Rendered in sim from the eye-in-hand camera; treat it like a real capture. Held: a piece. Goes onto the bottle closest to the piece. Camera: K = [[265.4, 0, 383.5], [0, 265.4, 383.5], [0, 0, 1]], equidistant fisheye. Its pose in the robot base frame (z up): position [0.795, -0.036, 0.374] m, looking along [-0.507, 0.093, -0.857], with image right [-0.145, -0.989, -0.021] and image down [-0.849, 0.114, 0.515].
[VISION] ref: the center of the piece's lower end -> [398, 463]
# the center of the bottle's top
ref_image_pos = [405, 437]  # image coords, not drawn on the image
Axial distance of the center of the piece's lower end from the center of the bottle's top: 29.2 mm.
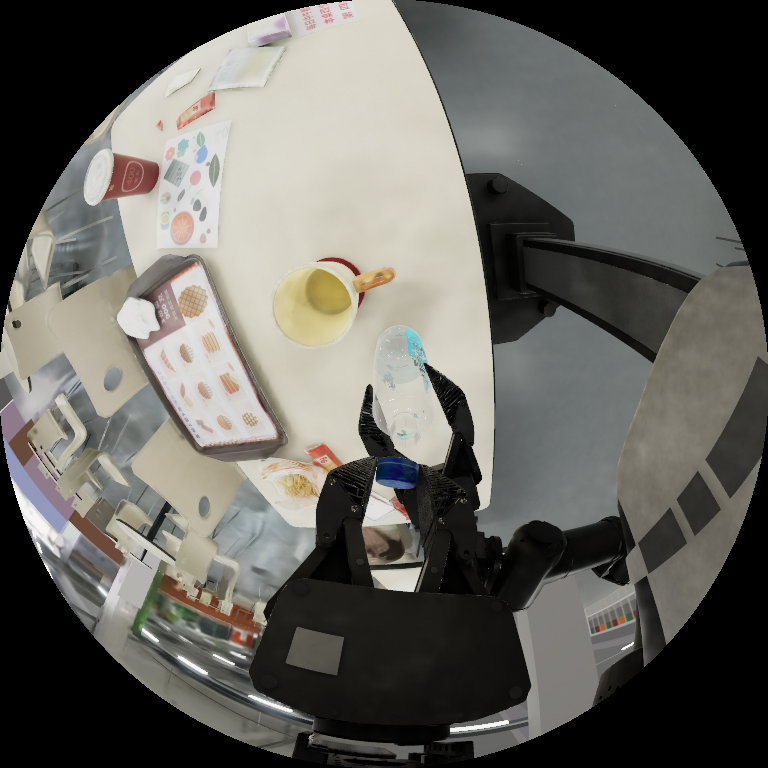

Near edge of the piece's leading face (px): [396, 456]
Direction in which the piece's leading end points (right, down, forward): [0.16, -0.82, 0.55]
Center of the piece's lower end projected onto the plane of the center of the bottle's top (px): [397, 437]
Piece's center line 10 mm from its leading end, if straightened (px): [398, 473]
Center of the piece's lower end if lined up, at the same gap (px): [407, 463]
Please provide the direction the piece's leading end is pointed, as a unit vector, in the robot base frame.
[0.40, -0.20, -0.90]
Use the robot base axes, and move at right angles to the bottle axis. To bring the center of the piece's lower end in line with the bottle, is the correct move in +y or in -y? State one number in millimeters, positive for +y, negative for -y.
-6.7
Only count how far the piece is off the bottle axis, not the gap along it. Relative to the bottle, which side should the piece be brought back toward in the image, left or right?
Right
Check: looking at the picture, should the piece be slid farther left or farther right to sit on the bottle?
Farther right
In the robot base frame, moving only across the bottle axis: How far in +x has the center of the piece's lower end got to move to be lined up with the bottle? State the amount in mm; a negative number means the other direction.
-1.0
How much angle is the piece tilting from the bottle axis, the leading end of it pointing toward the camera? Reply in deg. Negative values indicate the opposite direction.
+25
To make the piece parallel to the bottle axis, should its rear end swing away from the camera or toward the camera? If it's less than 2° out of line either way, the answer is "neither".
Toward
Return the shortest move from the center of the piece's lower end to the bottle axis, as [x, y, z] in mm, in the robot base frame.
[-1.0, -6.7, 0.0]
